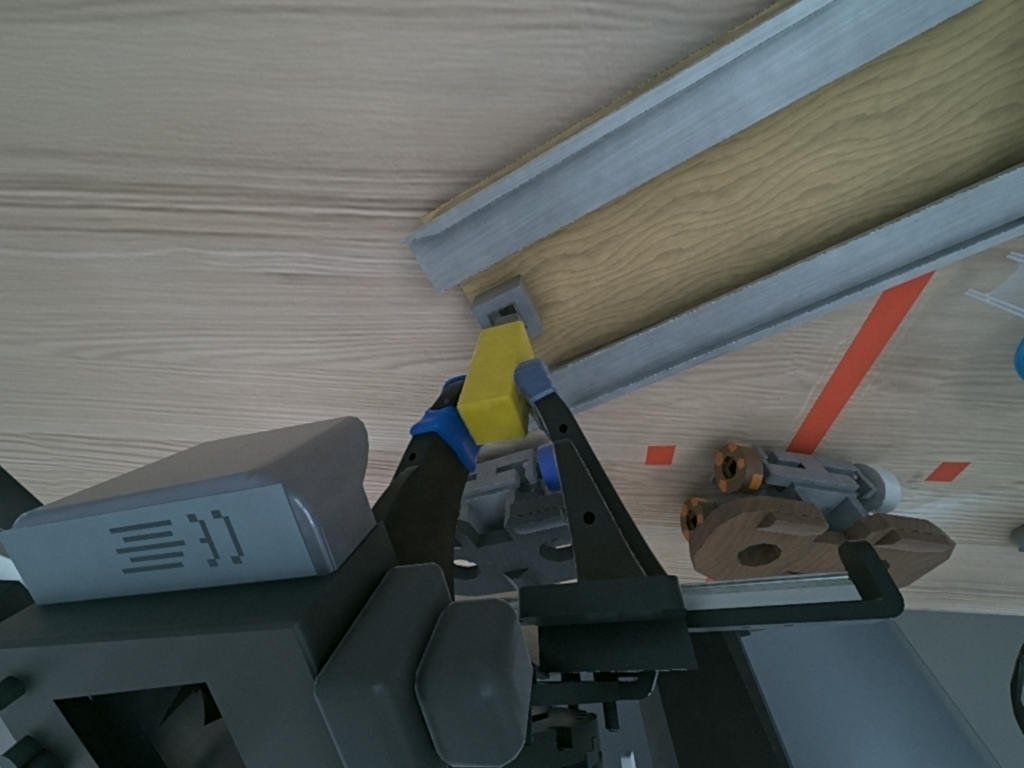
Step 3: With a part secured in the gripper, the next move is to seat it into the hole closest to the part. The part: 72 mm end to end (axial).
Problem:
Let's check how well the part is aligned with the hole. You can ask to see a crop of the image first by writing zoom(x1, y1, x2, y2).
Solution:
zoom(460, 270, 580, 390)
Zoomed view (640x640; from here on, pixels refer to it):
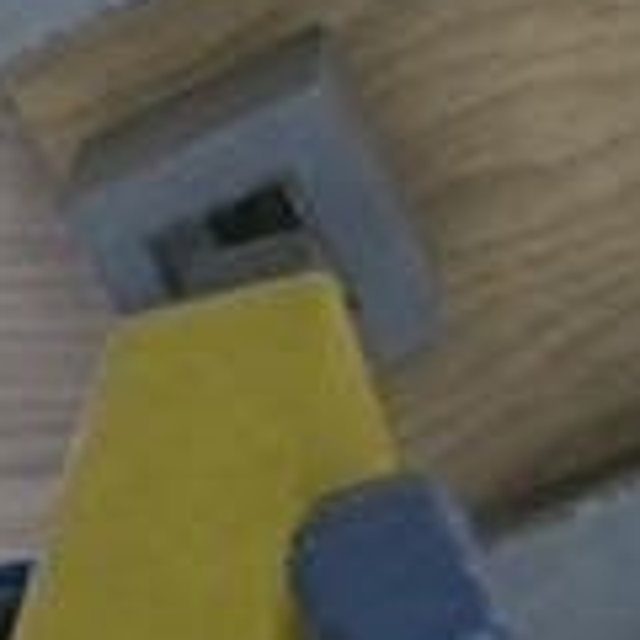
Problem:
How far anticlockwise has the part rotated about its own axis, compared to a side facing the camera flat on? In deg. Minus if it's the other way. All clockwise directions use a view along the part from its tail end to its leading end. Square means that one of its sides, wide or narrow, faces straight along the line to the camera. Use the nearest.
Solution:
28
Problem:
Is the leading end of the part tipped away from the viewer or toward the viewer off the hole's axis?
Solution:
toward
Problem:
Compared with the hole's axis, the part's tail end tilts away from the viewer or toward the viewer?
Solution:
away
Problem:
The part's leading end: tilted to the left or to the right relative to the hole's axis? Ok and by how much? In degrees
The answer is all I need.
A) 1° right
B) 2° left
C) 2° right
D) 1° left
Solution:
C
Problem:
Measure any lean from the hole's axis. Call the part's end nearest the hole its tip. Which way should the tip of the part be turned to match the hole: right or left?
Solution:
Left
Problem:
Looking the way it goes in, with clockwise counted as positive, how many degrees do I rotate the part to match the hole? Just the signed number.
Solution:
-10
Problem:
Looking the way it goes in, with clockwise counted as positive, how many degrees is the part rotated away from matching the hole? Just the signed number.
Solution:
+10
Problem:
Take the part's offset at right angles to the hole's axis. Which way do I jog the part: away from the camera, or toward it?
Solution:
away
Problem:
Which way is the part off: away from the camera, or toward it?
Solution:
toward
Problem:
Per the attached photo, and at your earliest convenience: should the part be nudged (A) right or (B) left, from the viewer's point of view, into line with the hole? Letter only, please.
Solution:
B
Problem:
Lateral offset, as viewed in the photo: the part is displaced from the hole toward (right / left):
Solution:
Right
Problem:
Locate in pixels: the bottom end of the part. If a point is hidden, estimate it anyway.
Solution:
[274, 286]
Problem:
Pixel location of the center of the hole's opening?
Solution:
[251, 273]
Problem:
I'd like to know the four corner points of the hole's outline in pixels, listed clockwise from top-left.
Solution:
[144, 239], [285, 173], [356, 305], [220, 367]
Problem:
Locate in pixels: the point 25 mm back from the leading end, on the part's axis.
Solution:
[247, 429]
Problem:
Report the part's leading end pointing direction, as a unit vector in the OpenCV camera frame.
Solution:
[0.09, -0.60, 0.79]
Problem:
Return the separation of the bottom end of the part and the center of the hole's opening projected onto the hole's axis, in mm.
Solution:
6.5
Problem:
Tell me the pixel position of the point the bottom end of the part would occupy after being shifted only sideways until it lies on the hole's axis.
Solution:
[247, 302]
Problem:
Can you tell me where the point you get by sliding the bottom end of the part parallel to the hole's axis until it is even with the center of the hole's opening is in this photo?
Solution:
[277, 257]
